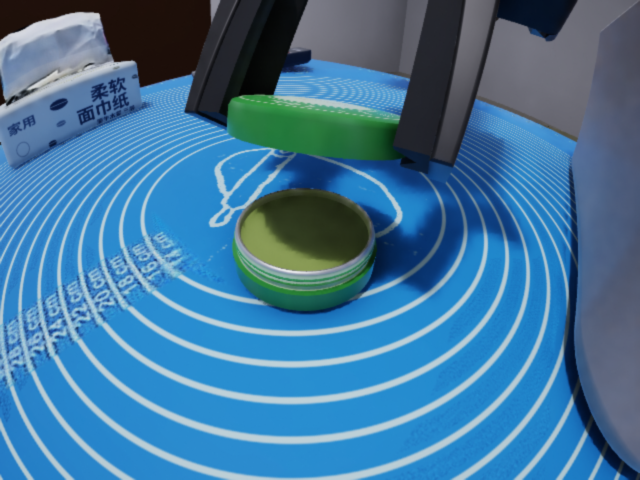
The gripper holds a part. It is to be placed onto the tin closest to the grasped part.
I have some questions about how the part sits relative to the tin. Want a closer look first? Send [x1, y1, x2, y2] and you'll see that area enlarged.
[120, 10, 440, 330]
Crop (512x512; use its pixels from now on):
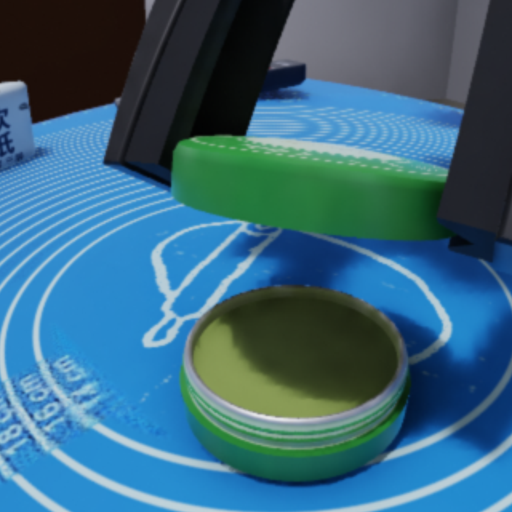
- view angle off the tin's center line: 53°
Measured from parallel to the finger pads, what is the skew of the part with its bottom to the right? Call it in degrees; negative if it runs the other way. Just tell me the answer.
0
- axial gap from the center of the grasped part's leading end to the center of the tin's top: 25 mm
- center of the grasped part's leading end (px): [316, 201]
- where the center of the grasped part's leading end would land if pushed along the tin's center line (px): [310, 328]
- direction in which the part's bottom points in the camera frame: [-0.13, 0.87, 0.48]
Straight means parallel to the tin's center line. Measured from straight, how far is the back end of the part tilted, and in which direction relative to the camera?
11°, away from the camera
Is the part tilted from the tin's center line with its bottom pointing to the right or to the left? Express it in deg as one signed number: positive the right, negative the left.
-5
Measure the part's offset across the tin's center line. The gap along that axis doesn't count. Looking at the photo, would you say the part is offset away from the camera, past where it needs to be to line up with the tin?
Yes
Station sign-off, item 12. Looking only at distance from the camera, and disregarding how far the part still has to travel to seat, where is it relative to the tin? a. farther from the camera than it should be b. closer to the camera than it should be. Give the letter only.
a
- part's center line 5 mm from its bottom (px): [320, 171]
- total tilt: 12°
